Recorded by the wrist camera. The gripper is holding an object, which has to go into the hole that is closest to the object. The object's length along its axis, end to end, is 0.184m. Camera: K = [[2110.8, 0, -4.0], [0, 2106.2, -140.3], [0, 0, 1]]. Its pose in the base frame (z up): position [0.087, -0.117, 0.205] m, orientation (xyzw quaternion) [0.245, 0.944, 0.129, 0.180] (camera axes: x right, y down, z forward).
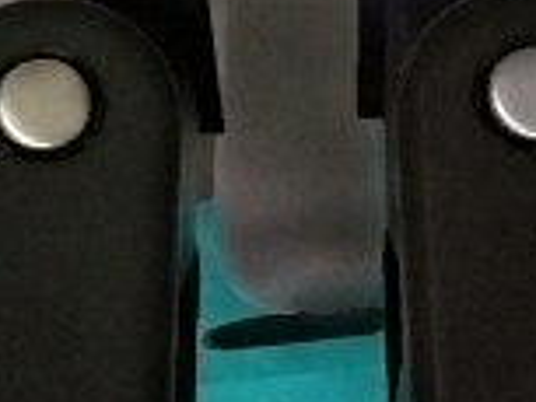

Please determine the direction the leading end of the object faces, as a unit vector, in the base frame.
[0.46, 0.75, -0.47]
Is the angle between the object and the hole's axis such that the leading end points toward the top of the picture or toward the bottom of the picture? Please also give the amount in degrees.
down, 3°
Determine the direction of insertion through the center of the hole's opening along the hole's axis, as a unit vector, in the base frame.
[0.21, 0.80, -0.56]
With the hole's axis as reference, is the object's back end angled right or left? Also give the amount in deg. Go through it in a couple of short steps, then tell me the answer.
Leading end at (305, 308)
30 mm back along its center line: (295, 111)
If it were straight, that would be at (198, 144)
The difference has a component of 96.9 px right
At about 12.34 px/mm, that's 96.9 / 12.34 = 7.9 mm
Its back end leans asin(7.9 / 30) = 15° that way, so its leading end points left
So: right, 15°
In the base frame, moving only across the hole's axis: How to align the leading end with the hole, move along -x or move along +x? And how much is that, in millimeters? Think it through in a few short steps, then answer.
Move right ≈ -1.9 mm, along [-0.97, 0.21, -0.07]
Move toward the bottom of the picture ≈ 0.0 mm, along [0.07, 0.56, 0.83]
x: -1.9 × -0.97 + 0.0 × 0.07 = 1.8 mm
So: +x, 1.8 mm
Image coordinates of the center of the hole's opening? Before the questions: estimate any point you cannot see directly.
(296, 326)
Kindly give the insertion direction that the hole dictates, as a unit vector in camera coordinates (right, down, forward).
[0.39, 0.58, 0.71]
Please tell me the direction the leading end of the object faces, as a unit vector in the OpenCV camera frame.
[0.13, 0.67, 0.73]
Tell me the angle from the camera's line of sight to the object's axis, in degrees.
31°
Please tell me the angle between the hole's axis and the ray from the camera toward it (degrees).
30°
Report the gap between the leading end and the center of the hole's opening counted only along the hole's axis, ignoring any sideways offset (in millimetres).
3.2 mm
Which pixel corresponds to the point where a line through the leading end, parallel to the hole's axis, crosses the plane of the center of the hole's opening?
(316, 323)
